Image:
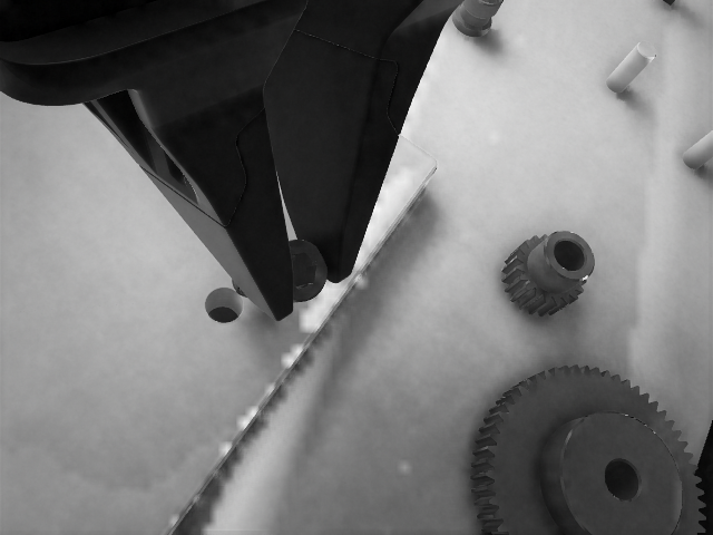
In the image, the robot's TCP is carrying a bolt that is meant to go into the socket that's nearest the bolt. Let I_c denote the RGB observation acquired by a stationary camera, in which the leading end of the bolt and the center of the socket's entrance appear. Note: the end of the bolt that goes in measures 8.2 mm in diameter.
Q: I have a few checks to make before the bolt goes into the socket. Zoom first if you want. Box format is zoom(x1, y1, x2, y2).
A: zoom(170, 200, 330, 360)
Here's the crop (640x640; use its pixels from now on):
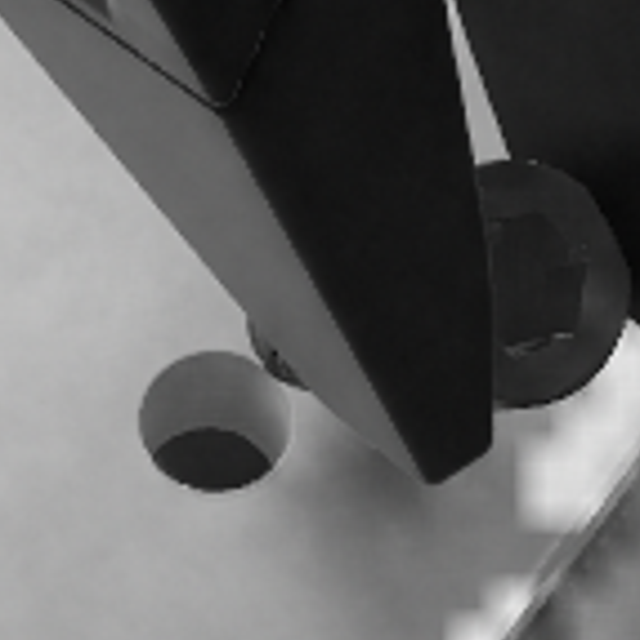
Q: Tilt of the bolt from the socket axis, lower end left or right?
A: left
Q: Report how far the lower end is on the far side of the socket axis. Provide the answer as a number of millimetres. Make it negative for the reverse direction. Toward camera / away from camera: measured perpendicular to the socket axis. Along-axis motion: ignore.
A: 4.7
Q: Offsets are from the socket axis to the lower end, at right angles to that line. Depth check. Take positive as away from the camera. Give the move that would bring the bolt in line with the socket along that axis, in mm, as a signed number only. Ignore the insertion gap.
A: -4.7
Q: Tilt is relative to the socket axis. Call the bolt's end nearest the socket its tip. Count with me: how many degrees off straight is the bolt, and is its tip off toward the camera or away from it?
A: 14 degrees, away from the camera.
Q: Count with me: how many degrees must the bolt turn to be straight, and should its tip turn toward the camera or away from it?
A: 14 degrees, toward the camera.
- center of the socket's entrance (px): [216, 421]
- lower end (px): [311, 324]
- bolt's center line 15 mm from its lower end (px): [415, 303]
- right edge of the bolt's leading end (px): [375, 337]
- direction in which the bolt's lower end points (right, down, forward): [-0.53, 0.10, 0.84]
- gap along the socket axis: 6.3 mm
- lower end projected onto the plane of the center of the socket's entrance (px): [304, 361]
